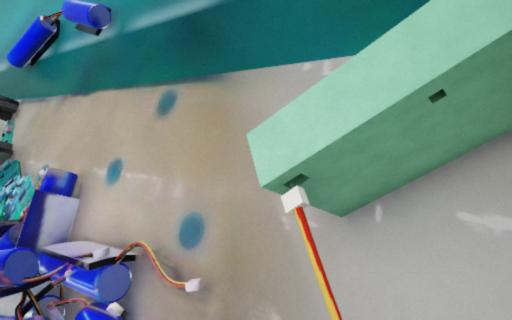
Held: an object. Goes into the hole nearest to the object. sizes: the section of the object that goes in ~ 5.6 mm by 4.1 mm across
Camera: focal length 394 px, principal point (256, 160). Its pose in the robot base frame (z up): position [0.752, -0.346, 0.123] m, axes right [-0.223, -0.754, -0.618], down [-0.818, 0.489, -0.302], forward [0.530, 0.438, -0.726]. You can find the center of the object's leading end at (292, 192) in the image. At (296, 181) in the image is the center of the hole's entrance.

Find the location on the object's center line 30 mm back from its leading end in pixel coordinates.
(324, 307)
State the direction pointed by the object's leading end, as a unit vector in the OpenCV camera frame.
[-0.17, -0.76, 0.63]
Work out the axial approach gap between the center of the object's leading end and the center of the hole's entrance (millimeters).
4 mm
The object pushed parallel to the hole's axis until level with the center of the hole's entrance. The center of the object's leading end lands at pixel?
(288, 179)
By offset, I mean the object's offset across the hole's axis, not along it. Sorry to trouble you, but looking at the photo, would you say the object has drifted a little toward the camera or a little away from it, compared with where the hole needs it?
toward
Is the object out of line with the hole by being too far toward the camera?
Yes
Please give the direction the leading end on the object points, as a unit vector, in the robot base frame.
[0.99, 0.03, -0.12]
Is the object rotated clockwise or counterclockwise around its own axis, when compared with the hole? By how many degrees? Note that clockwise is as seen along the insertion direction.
counterclockwise, 3.3 degrees
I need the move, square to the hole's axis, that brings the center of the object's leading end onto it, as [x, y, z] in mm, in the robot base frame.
[0.0, -0.5, -3.2]
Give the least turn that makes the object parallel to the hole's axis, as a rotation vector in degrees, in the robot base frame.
[0, -7, -2]
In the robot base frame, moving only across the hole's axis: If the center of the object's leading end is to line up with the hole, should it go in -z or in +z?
-z
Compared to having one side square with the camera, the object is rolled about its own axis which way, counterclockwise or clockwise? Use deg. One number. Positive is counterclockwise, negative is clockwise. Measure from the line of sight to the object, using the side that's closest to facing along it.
+32.8
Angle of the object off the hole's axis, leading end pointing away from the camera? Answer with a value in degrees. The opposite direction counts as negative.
+7.1
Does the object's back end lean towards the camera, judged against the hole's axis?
yes
